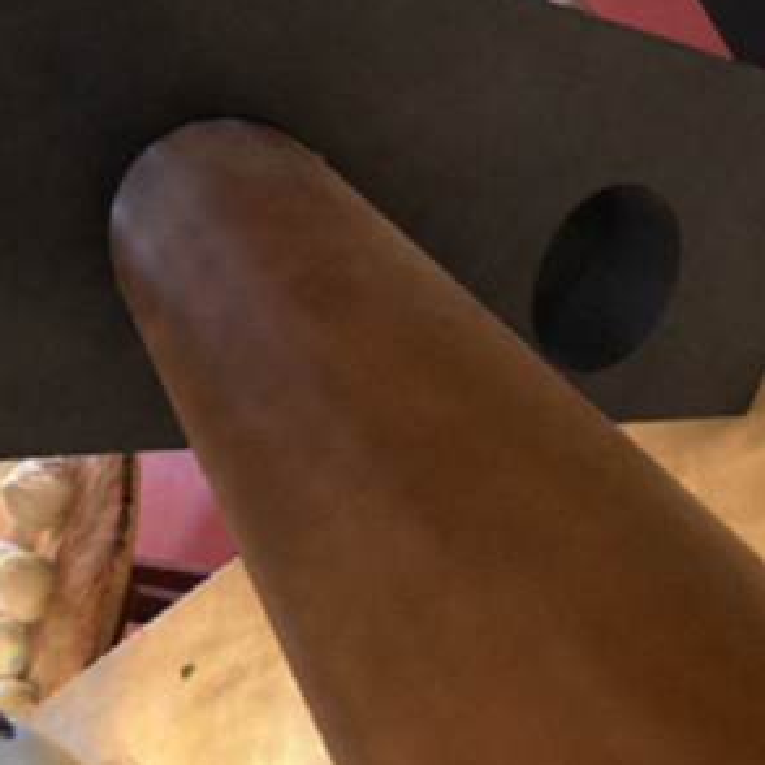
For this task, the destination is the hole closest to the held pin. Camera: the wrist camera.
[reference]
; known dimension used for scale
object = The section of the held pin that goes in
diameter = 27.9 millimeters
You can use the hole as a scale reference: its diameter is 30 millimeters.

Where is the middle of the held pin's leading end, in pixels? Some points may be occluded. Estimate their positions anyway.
(239, 251)

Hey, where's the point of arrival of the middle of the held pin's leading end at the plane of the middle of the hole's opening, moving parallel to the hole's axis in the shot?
(230, 242)

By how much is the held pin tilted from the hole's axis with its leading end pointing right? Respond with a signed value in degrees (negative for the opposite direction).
3

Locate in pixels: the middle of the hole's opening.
(245, 259)

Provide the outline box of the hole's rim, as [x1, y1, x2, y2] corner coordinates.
[108, 114, 360, 377]

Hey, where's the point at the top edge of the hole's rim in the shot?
(210, 115)

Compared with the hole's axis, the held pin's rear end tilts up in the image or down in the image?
down

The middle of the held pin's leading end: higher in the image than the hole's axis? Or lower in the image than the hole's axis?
higher

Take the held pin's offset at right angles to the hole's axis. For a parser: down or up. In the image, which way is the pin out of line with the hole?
up

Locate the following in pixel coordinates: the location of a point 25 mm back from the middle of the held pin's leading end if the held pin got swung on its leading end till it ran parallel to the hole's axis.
(321, 334)

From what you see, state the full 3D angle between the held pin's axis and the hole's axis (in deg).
4
